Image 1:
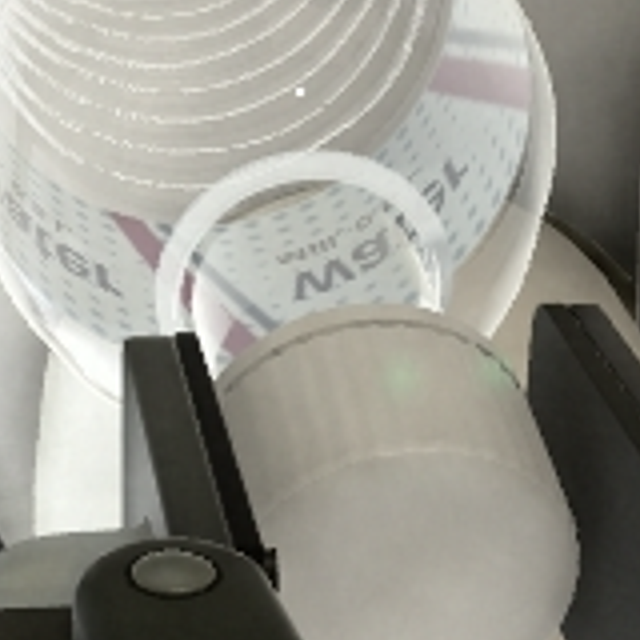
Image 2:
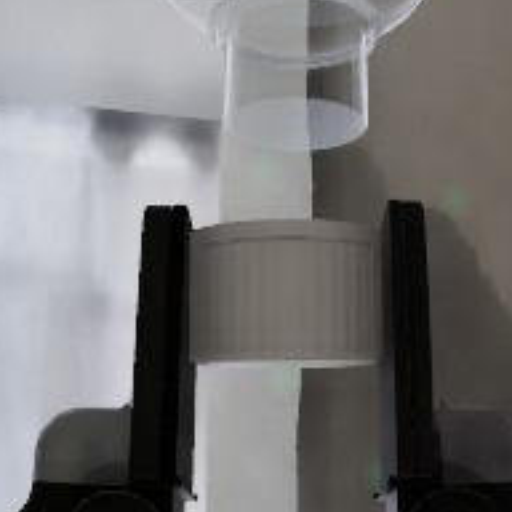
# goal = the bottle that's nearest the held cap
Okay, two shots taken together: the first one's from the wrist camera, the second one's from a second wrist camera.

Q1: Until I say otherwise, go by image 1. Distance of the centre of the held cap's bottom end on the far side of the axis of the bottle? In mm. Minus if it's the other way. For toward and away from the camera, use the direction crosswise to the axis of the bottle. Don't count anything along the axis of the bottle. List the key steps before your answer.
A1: Image 1: leading end at (356, 445), bottle at (332, 380)
Image 2: leading end at (284, 237), bottle at (295, 127)
Let g be the gap along the axis, d the offset away from image 1's camera, and s the offset to the right in image 1
s ≈ 0.2 mm
In image 1 it looks 5.6 mm out along the axis: 0.53 g + 0.85 d = 5.6
In image 2 it looks 15.8 mm out along the axis: 0.93 g + 0.35 d - 0.12 s = 15.8
Solving: g = 19.0 mm, d = -5.3 mm
Final answer: -5.3
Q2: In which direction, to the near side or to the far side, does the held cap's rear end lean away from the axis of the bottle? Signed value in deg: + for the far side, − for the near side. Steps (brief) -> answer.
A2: Leading end at (356, 445)
10 mm back along its center line: (380, 524)
If it were straight, that would be at (379, 515)
The difference has a component of 9.5 px to the far side
At about 10.67 px/mm, that's 9.5 / 10.67 = 0.9 mm
Its rear end leans asin(0.9 / 10) = 5° that way, so its leading end points to the near side
Final answer: 5
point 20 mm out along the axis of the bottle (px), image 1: (373, 505)
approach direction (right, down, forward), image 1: [-0.06, -0.50, 0.86]
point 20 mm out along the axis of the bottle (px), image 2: (295, 252)
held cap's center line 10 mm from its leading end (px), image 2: (285, 307)
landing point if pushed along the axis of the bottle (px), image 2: (284, 113)
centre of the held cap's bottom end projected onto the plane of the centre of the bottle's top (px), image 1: (318, 329)
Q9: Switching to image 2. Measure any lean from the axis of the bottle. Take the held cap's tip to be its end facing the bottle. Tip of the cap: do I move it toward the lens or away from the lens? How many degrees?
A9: Away from the lens, 5°
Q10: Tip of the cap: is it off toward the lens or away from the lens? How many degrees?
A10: Toward the lens, 5°
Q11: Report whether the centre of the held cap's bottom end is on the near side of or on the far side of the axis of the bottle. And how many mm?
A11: 5.3 mm to the near side
